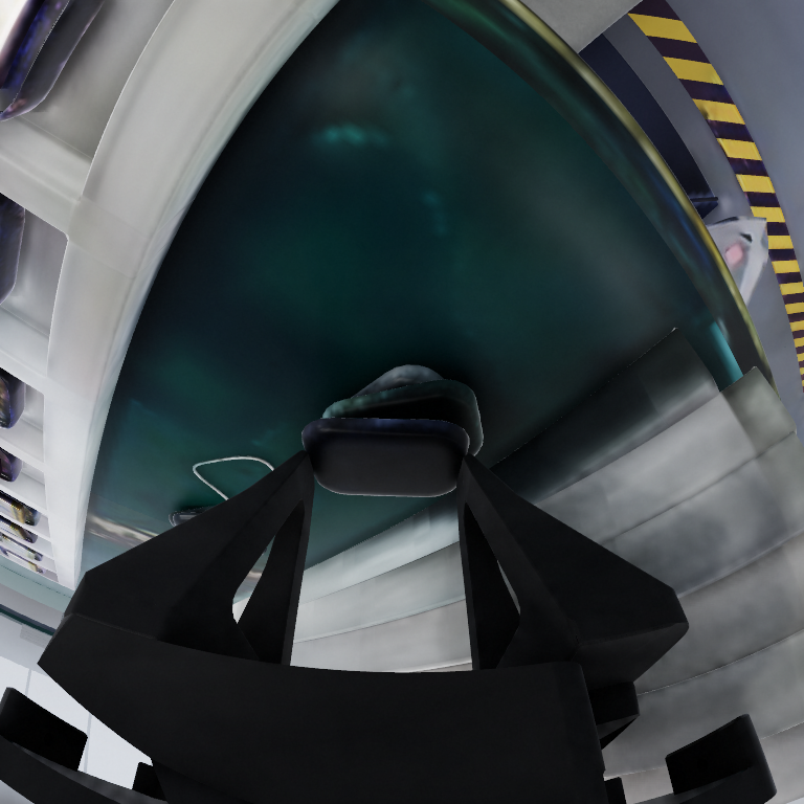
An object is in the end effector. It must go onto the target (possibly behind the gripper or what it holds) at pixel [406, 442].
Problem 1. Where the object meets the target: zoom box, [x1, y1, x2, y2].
[220, 340, 510, 630]
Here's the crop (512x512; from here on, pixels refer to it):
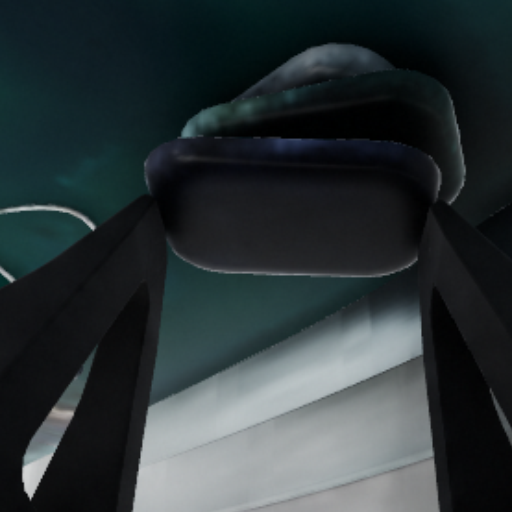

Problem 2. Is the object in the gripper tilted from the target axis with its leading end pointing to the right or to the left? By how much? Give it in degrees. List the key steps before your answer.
Leading end at (293, 209)
10 mm back along its center line: (290, 263)
If it were straight, that would be at (293, 261)
The difference has a component of 3.7 px to the left
At about 6.38 px/mm, that's 3.7 / 6.38 = 0.6 mm
Its back end leans asin(0.6 / 10) = 3° that way, so its leading end points to the right
=> Right, 3 degrees

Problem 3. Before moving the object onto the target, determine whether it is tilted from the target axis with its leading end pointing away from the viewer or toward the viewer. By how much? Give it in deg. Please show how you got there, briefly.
If it were straight, the object would be seen about 55° from end-on
It's seen about 58° from end-on
Its back end leans 58 - 55 = 3° away from the viewer, so its leading end points toward the viewer
=> Toward, 3 degrees

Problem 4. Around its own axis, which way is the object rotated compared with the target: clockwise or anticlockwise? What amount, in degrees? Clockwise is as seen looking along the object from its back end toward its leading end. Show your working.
Across its leading end, its midline runs from (156, 204) to (433, 212)
Matched to the target, that would run from (166, 223) to (433, 192)
So it's rolled about 15° clockwise
=> Clockwise, 15 degrees
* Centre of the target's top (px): (329, 180)
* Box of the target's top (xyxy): [172, 86, 463, 252]
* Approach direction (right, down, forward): [-0.03, -0.73, 0.68]
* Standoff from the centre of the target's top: 6.3 mm
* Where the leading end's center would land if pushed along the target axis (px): (293, 179)
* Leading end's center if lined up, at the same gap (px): (330, 211)
